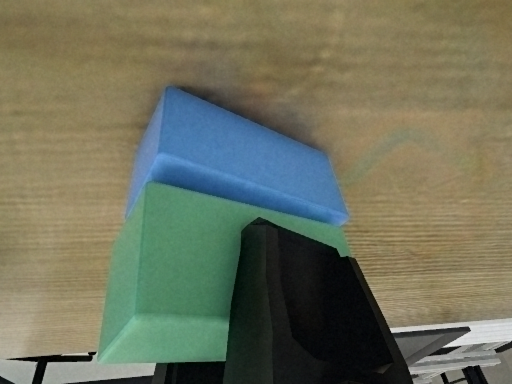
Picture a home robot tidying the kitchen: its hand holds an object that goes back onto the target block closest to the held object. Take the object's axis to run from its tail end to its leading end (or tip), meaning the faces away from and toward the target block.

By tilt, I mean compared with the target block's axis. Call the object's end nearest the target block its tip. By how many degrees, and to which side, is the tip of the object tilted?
2° to the left

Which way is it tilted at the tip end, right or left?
left

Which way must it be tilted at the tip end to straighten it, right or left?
right

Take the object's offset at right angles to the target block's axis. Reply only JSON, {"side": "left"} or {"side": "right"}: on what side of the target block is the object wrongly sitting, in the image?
{"side": "left"}

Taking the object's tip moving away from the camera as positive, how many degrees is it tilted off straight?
-3°
